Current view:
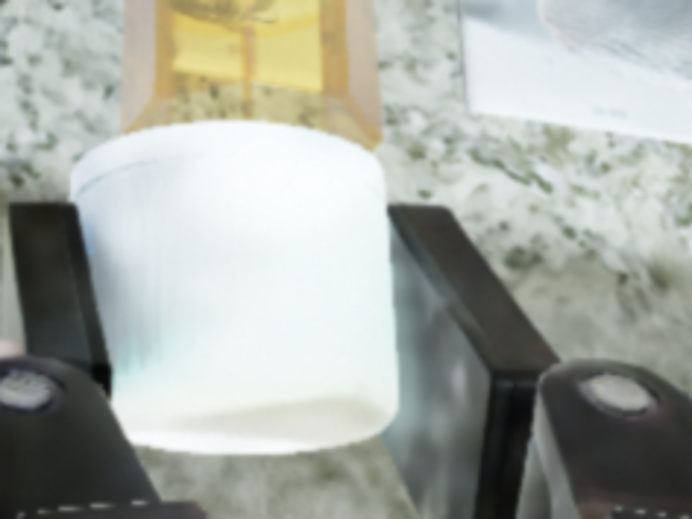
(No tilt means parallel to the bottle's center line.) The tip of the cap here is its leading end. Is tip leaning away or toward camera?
toward
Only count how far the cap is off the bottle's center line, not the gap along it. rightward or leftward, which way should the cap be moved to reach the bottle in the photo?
rightward
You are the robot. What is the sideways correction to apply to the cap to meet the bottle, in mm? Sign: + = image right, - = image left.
+2.7 mm
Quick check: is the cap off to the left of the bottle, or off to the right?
It's off to the left.
